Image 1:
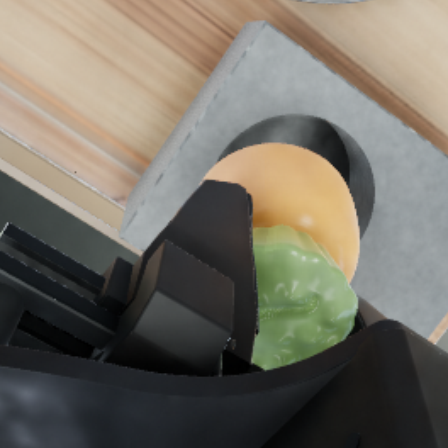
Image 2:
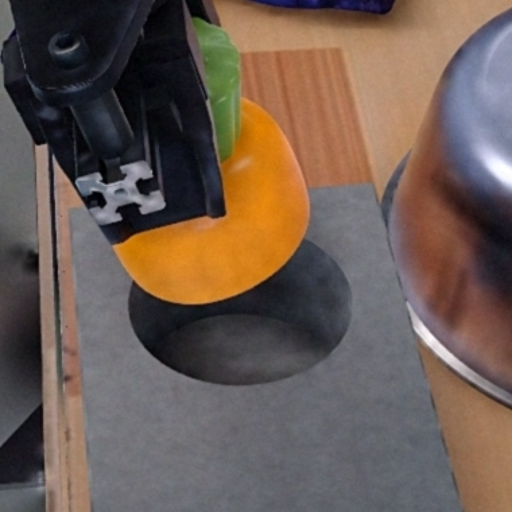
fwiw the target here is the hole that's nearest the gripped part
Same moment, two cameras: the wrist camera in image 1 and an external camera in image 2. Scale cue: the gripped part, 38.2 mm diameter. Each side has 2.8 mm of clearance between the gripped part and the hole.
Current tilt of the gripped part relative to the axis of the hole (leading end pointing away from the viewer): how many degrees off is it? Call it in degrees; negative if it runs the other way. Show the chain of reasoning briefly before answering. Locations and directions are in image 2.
Leading end at [216, 229]
10 mm back along its center line: [201, 195]
If it were straight, that would be at [216, 190]
The difference has a component of 2.9 px toward the viewer
At about 3.63 px/mm, that's 2.9 / 3.63 = 0.8 mm
Its tail end leans asin(0.8 / 10) = 5° that way, so its leading end points away from the viewer
Answer: 5
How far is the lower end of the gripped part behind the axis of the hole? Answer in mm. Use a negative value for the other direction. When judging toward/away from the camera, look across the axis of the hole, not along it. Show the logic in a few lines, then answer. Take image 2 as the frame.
Image 2: leading end at [216, 229], hole at [240, 301]
Image 1: leading end at [273, 214], hole at [293, 199]
Let g be the gap along the axis, d the offset away from image 2's camera, and s the offset to the right in image 2
s ≈ -4.7 mm
In image 2 it looks 13.7 mm out along the axis: 0.69 g + 0.73 d + 0.01 s = 13.7
In image 1 it looks 0.0 mm out along the axis: 0.28 g - 0.94 d - 0.21 s = 0.0
Solving: g = 14.3 mm, d = 5.3 mm
Answer: 5.3
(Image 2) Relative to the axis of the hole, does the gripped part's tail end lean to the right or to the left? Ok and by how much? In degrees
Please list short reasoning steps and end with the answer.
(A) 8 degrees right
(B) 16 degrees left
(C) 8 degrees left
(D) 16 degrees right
Leading end at [216, 229]
10 mm back along its center line: [201, 195]
If it were straight, that would be at [216, 190]
The difference has a component of 14.5 px to the left
At about 5.33 px/mm, that's 14.5 / 5.33 = 2.7 mm
Its tail end leans asin(2.7 / 10) = 16° that way, so its leading end points to the right
Answer: B
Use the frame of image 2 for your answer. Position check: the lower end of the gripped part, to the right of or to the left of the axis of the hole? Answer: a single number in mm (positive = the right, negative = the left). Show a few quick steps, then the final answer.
Leading end at [216, 229], hole at [240, 301]
Gap along the axis ≈ 14.3 mm
Pushed straight in, it lands at [216, 281]
Its miss has a component of 24.1 px to the left
Scale that way ≈ 5.1 px/mm
Offset = 24.1 / 5.1 = 4.7 mm
Answer: -4.7
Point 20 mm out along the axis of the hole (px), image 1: [307, 219]
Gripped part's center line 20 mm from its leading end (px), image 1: [274, 260]
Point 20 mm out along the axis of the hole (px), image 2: [241, 227]
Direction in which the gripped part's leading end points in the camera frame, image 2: [0.26, 0.67, 0.70]
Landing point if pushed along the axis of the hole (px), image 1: [265, 200]
